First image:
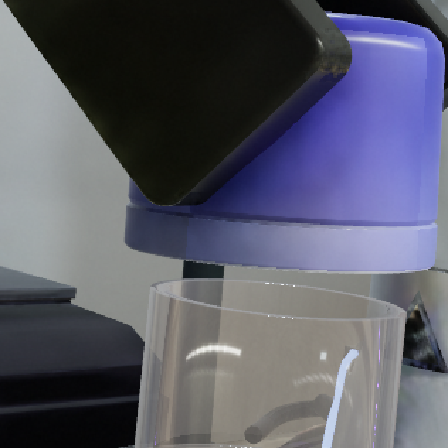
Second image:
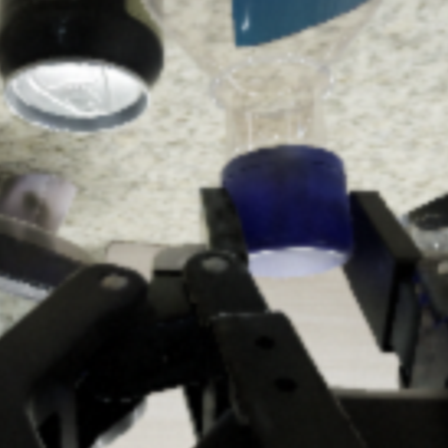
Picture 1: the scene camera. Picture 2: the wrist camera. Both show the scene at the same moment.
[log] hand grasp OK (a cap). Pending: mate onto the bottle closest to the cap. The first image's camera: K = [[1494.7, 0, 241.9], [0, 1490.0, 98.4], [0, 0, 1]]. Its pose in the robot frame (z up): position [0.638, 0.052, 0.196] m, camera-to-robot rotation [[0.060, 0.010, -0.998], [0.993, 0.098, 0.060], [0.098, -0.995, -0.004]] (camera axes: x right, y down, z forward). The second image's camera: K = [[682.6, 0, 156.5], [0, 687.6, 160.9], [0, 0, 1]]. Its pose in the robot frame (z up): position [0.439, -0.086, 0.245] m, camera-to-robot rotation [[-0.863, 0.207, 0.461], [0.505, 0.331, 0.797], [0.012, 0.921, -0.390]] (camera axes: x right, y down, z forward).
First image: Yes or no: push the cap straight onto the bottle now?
Yes. It's lined up and straight, so slide it straight on.
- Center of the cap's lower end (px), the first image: [278, 254]
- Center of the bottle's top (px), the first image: [278, 298]
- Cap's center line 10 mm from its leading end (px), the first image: [285, 153]
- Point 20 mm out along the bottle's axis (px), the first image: [298, 96]
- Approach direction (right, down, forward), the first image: [-0.10, 1.00, 0.00]
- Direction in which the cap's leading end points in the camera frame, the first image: [-0.07, 1.00, -0.01]
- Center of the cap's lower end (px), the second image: [281, 171]
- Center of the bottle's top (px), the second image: [277, 156]
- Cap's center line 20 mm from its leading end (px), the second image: [288, 249]
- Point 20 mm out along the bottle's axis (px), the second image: [284, 233]
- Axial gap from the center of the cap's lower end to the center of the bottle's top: 4.3 mm
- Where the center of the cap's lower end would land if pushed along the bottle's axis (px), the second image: [279, 155]
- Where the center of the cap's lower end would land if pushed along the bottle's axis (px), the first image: [274, 297]
